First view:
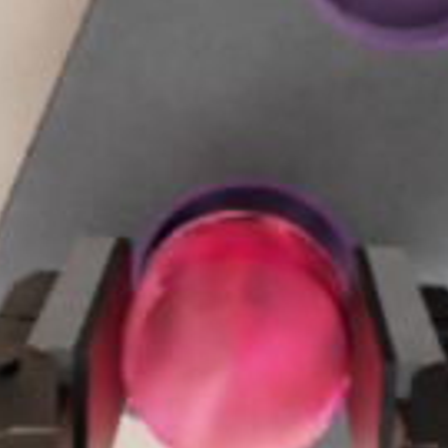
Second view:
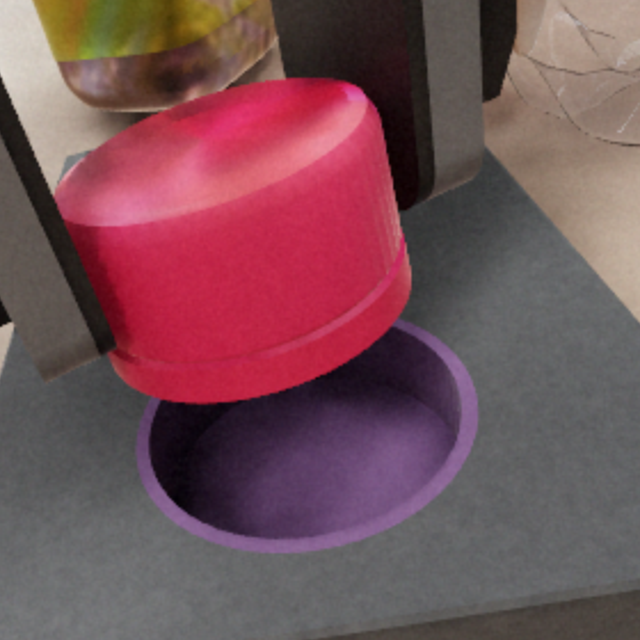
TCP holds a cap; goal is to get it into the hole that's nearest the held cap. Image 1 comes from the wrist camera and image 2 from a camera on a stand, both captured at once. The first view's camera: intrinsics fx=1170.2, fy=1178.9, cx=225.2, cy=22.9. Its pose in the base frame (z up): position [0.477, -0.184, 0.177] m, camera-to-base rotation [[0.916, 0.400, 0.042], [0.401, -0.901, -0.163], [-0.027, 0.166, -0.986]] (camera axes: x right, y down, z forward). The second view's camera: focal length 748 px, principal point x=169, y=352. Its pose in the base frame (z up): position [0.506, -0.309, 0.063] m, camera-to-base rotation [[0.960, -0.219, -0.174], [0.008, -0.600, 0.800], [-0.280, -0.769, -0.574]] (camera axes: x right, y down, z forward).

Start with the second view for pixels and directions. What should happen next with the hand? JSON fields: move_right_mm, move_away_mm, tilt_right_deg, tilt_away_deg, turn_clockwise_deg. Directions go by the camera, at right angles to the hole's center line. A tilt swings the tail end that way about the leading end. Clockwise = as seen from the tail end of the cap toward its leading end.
{"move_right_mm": 1.4, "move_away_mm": -1.7, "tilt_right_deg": 2, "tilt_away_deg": -3, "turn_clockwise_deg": 0}
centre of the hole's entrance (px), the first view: x=245, y=292
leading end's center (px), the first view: x=239, y=317
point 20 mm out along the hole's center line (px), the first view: x=244, y=351
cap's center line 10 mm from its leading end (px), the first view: x=237, y=344
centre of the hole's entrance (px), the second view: x=296, y=410
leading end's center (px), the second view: x=253, y=301
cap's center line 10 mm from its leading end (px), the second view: x=225, y=210
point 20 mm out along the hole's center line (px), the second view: x=255, y=251
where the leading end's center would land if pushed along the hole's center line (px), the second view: x=280, y=403
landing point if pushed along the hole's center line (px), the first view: x=240, y=279
